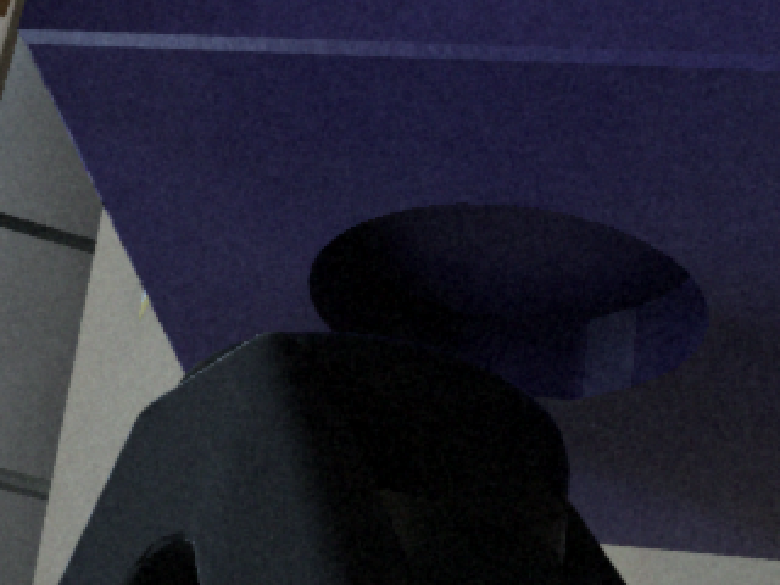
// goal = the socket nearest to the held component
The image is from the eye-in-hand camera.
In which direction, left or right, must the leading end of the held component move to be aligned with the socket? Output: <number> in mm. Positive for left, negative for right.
-9.0
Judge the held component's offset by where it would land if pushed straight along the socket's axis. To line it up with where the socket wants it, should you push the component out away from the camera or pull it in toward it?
Push out
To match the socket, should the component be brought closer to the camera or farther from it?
Farther
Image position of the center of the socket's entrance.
[505, 312]
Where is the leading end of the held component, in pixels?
[373, 394]
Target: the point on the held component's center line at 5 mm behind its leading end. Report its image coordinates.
[364, 456]
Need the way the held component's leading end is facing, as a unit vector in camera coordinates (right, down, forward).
[0.16, -0.89, 0.42]
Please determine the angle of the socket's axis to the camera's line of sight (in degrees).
62°
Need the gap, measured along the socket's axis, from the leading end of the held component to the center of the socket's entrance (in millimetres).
9.9 mm
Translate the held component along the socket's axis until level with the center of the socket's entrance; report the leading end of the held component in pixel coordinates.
[391, 277]
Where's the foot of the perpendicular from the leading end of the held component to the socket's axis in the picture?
[491, 428]
